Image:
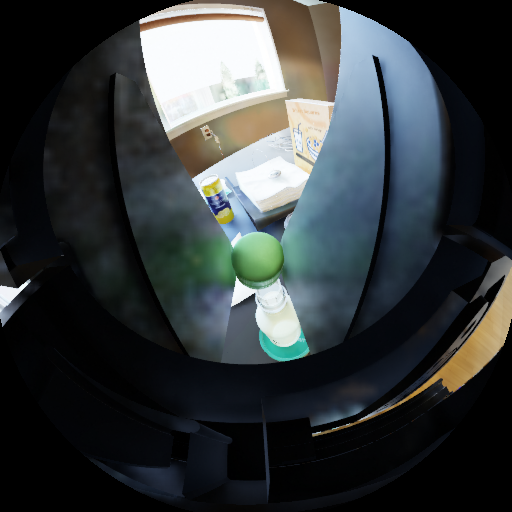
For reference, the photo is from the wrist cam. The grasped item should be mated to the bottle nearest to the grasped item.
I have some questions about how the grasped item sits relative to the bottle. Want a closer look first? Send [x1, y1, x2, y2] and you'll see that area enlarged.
[180, 230, 310, 360]
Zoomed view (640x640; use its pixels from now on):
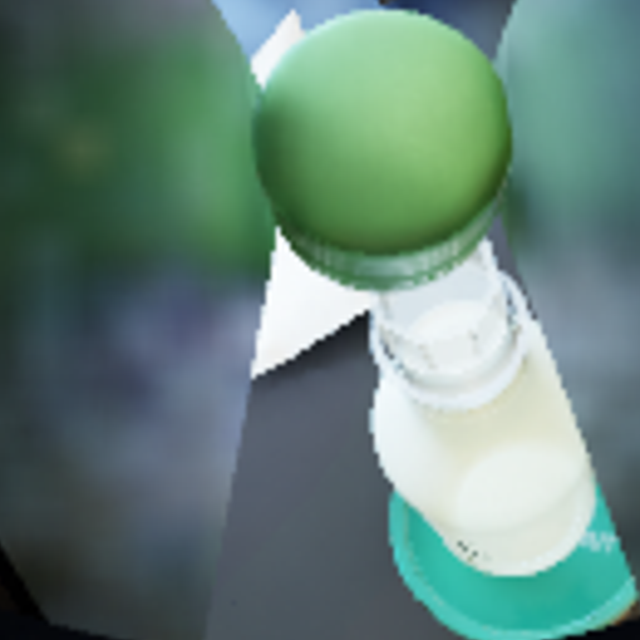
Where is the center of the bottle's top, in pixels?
[431, 280]
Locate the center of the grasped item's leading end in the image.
[383, 179]
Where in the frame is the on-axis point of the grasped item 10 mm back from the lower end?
[382, 148]
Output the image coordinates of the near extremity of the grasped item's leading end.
[421, 288]
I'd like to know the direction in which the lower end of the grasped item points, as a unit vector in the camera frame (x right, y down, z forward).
[0.02, 0.36, 0.93]
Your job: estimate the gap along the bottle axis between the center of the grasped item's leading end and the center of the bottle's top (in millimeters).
36.6
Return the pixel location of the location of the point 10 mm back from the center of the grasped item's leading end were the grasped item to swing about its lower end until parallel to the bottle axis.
[362, 125]
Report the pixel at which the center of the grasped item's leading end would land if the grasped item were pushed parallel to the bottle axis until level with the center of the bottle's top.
[437, 315]
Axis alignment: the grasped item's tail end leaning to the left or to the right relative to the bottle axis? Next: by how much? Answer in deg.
6° right
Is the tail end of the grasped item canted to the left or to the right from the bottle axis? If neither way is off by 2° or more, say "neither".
Right
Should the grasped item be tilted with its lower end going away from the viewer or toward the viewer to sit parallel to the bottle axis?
Toward
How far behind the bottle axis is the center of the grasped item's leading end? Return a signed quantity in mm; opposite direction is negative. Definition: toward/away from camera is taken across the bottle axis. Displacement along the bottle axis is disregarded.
-5.6
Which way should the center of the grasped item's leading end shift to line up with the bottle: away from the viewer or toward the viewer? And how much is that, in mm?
5.6 mm away
